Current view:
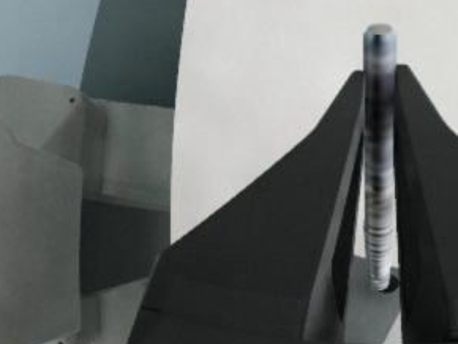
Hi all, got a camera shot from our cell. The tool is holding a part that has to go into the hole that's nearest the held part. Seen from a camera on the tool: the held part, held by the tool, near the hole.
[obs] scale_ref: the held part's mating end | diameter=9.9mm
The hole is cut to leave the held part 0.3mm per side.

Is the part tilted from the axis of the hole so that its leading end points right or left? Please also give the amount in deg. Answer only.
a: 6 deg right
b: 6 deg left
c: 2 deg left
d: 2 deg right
c
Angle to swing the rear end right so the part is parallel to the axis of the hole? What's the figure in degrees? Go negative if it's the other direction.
-2
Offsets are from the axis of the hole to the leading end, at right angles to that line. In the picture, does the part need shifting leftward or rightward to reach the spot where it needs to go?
It needs shifting rightward.
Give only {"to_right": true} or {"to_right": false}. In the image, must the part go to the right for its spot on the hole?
{"to_right": true}
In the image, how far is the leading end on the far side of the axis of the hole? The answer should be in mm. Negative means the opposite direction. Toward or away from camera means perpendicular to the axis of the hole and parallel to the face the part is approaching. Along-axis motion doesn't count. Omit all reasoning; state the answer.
-5.2
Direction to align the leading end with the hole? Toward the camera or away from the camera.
Away
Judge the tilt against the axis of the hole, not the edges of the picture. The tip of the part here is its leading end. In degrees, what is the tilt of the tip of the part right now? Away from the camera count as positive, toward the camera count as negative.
+2°
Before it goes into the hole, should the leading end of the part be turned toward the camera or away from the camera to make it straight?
toward
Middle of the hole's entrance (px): (386, 283)
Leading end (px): (378, 283)
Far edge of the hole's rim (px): (386, 274)
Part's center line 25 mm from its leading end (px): (378, 255)
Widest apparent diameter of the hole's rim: 25 px
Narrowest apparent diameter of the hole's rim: 19 px
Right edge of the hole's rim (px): (399, 282)
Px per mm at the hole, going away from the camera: 1.8
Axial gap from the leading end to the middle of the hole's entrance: 9.0 mm
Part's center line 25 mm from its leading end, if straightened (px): (376, 253)
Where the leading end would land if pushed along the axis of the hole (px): (378, 293)
